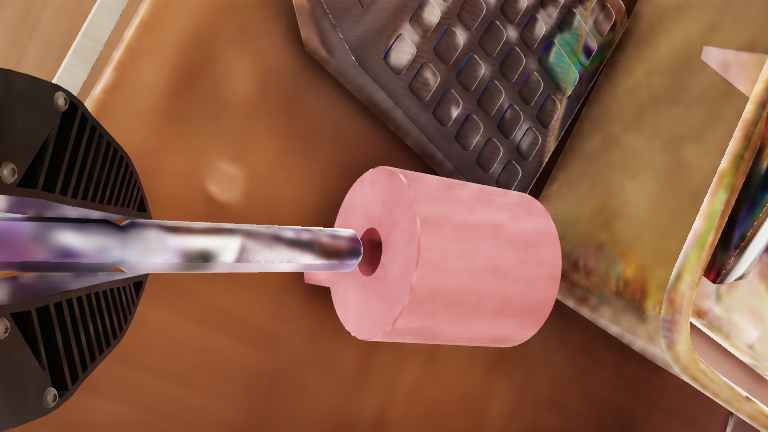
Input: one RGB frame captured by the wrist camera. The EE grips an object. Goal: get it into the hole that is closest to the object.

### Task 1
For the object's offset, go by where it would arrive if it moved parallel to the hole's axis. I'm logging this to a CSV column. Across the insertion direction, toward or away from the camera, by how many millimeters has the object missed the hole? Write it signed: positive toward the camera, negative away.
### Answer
3.8
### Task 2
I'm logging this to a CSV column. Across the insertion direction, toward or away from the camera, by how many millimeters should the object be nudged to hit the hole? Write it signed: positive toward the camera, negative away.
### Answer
-3.8
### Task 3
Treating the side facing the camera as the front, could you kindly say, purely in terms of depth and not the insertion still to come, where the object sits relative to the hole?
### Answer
In front of it
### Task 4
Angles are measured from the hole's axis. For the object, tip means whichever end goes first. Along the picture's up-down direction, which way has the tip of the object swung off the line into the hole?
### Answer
Upward
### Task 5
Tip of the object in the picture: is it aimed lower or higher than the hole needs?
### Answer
higher
